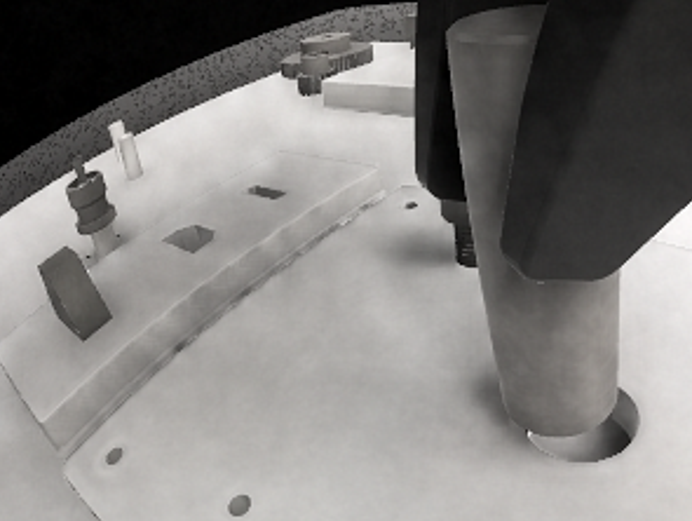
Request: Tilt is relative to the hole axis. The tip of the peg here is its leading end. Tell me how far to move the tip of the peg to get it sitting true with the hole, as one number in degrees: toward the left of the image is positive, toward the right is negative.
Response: 4°
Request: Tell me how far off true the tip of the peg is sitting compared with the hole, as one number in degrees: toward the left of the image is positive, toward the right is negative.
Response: -4°
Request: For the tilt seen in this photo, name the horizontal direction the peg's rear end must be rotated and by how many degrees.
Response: Right, 4°
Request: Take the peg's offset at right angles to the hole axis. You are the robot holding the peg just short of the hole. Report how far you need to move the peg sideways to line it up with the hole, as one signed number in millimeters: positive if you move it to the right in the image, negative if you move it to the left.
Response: +3 mm
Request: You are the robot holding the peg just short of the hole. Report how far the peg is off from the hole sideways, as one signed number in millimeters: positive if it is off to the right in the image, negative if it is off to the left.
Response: -3 mm
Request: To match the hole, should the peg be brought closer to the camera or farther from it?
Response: Farther
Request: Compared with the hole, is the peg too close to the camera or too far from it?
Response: Too close
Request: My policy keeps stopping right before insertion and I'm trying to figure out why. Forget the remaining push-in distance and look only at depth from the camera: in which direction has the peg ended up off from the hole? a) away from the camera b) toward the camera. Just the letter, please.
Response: b
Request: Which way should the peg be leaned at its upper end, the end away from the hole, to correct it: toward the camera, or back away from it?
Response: Back away from it
